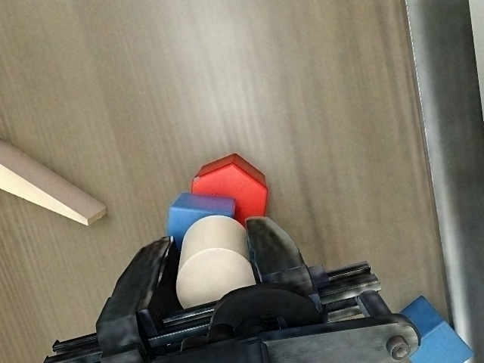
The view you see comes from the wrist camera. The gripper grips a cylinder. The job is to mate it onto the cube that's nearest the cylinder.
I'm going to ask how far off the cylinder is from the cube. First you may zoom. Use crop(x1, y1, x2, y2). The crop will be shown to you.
crop(110, 140, 330, 360)
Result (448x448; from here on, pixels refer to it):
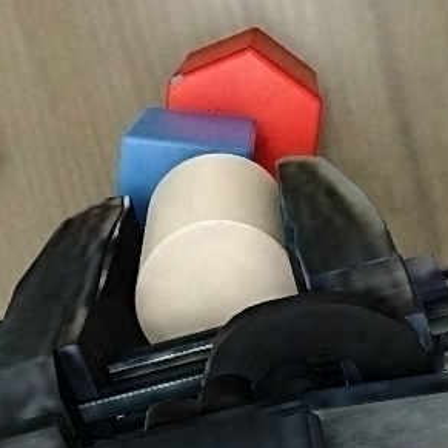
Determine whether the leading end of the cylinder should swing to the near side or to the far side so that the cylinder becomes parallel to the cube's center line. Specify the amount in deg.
far side, 6°
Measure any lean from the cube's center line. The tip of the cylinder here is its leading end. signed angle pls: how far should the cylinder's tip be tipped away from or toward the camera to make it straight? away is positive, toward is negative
+6°
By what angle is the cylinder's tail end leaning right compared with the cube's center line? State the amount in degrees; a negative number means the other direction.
7
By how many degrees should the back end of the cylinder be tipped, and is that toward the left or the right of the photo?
7°, toward the left.
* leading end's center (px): [216, 218]
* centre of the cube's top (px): [179, 210]
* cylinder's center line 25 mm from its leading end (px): [216, 286]
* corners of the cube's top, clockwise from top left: [119, 133], [253, 149], [236, 285], [107, 269]
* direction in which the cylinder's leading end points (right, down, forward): [-0.06, -0.31, 0.95]
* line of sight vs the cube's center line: 22°
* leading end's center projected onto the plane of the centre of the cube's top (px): [218, 213]
